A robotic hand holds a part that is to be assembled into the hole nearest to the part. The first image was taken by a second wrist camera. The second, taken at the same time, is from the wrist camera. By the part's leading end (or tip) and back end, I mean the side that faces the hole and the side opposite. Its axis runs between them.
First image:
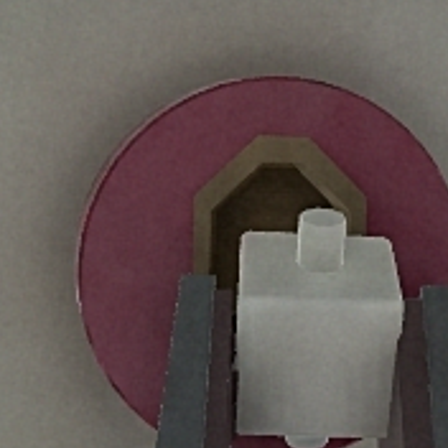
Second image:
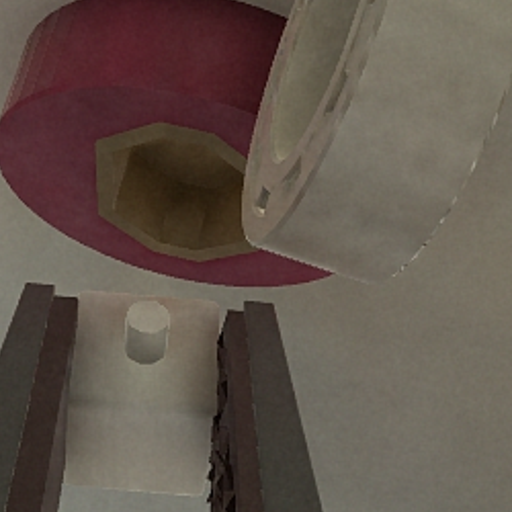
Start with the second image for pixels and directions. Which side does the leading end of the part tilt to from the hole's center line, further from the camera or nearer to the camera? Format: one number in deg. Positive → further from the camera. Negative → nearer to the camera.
19

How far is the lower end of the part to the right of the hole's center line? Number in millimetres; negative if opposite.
0.1

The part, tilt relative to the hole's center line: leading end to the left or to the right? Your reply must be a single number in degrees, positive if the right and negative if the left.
-8

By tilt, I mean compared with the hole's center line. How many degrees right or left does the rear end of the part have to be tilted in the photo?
8° left.

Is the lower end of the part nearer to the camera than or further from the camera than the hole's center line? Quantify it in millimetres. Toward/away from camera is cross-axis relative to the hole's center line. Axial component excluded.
nearer, 0.1 mm

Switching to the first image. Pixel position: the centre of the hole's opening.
(280, 273)

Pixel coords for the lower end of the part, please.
(312, 297)

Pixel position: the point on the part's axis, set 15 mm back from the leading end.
(316, 361)

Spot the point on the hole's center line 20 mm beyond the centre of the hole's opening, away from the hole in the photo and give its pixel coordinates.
(312, 295)

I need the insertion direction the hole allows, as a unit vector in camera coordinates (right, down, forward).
[-0.28, -0.09, 0.96]

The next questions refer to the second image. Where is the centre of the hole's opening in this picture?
(180, 198)

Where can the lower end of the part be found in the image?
(145, 337)

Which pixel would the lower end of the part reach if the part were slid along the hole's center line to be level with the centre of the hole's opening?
(181, 197)

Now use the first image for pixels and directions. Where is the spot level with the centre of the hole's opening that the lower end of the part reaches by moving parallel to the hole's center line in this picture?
(279, 274)
